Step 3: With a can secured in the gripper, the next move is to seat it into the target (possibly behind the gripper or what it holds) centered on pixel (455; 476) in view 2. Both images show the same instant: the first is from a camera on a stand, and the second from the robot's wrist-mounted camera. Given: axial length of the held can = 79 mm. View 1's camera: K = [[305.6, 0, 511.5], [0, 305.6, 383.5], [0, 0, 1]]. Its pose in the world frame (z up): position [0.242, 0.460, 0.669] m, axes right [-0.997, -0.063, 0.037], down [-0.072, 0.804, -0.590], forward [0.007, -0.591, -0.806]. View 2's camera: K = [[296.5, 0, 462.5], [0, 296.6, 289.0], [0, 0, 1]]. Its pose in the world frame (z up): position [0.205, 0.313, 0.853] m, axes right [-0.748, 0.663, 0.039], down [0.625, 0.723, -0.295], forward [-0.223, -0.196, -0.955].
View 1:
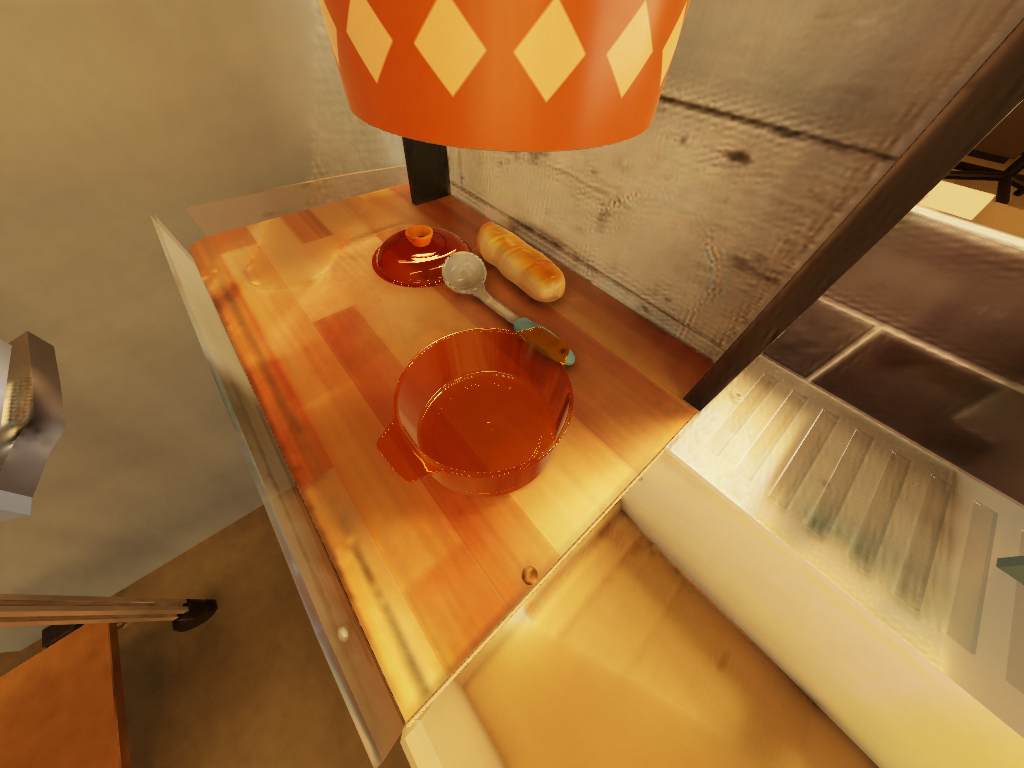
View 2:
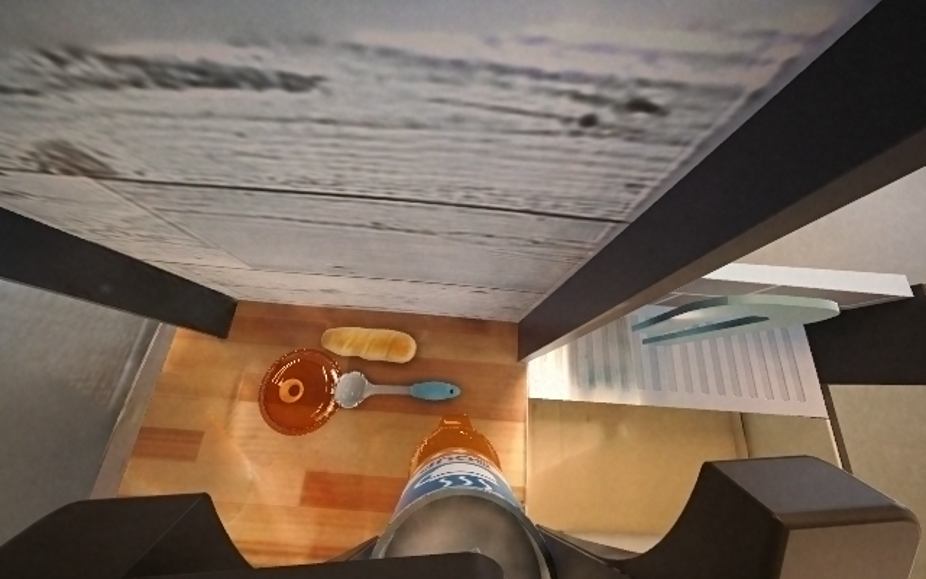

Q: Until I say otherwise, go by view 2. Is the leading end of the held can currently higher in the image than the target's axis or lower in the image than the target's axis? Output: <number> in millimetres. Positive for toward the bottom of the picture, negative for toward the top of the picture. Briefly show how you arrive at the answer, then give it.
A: Leading end at (457, 509), target at (455, 476)
Gap along the axis ≈ 101.2 mm
Pushed straight in, it lands at (454, 463)
Its miss has a component of 13.3 px toward the top of the picture
Scale that way ≈ 1.26 px/mm
Offset = 13.3 / 1.26 = 10.6 mm
Final answer: -10.6
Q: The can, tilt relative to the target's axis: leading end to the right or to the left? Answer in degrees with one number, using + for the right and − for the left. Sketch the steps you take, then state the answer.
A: Leading end at (457, 509)
30 mm back along its center line: (458, 534)
If it were straight, that would be at (458, 534)
The difference has a component of 0.1 px to the left
At about 2.06 px/mm, that's 0.1 / 2.06 = 0.0 mm
Its tail end leans asin(0.0 / 30) = 0° that way
Final answer: 0
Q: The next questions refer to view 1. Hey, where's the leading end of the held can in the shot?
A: (503, 102)
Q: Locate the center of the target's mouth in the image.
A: (485, 389)
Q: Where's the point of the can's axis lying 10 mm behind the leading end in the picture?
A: (504, 34)
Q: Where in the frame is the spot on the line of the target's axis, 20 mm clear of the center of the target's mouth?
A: (483, 362)
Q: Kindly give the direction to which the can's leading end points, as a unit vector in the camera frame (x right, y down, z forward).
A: [-0.04, 0.60, 0.80]
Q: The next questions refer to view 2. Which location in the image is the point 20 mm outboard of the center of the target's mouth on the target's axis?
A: (455, 483)
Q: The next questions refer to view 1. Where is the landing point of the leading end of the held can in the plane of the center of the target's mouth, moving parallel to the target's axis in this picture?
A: (500, 376)
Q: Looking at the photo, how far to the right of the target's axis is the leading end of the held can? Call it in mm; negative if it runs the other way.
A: 7.6
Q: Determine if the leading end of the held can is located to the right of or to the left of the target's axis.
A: right
